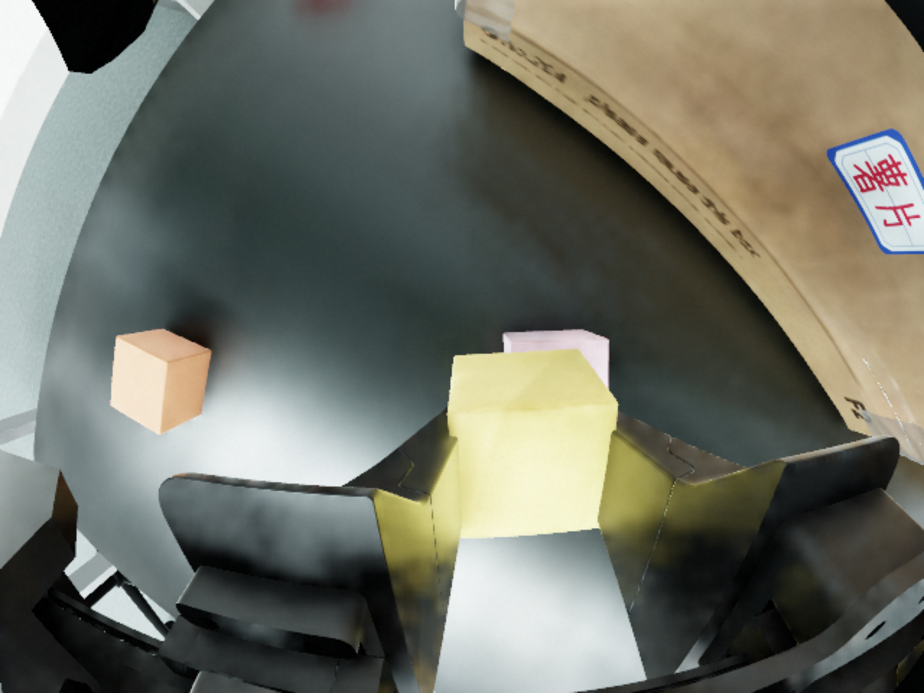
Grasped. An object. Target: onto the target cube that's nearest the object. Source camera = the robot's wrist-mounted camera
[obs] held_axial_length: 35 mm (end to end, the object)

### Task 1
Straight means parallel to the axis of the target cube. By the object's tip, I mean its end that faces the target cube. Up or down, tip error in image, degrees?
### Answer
Up 11°

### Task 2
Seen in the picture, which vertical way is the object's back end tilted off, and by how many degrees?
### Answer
Down, 11°

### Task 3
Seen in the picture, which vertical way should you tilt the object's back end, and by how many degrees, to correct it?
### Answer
Up, 11°

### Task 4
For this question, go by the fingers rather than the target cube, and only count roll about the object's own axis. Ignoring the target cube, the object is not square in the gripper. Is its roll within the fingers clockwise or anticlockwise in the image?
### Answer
Anticlockwise

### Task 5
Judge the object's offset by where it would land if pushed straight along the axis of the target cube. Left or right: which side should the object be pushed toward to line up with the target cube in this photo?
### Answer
right

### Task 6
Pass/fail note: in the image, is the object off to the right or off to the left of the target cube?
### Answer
Off to the left
